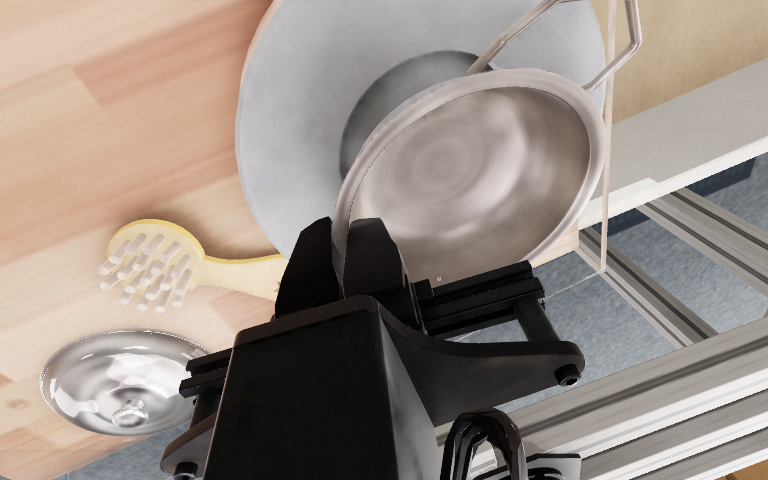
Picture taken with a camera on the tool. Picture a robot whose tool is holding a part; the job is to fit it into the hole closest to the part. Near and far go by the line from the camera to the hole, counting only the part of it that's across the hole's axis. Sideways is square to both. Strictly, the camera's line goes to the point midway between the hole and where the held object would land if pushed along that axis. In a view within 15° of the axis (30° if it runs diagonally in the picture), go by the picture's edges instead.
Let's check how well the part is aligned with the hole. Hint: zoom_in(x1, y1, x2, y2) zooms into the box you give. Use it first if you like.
zoom_in(270, 0, 620, 350)
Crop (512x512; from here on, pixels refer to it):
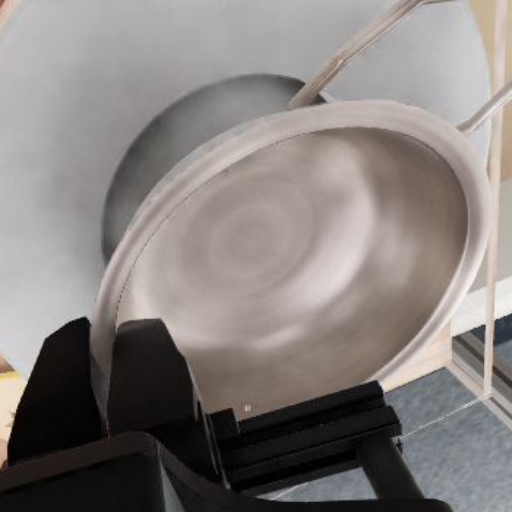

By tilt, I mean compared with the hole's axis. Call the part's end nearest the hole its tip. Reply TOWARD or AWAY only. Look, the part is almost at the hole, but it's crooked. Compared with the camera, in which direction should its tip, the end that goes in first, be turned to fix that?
AWAY

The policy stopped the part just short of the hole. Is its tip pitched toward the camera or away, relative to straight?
Its tip is pitched toward the camera.

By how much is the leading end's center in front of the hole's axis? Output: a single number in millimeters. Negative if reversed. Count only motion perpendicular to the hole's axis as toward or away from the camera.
-0.3

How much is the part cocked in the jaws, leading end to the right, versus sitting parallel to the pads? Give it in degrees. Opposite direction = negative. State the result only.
-7

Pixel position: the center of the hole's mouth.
(242, 229)

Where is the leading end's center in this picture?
(249, 241)

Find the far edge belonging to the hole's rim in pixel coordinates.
(313, 309)

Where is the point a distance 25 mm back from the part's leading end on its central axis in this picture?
(289, 299)

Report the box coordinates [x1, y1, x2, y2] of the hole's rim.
[101, 73, 373, 348]

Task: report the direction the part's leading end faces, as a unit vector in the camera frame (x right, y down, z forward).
[-0.27, -0.68, 0.68]

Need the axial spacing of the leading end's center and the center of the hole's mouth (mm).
6.0 mm

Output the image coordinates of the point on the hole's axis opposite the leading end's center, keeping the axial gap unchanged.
(250, 238)

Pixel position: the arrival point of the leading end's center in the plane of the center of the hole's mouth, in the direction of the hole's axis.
(241, 232)
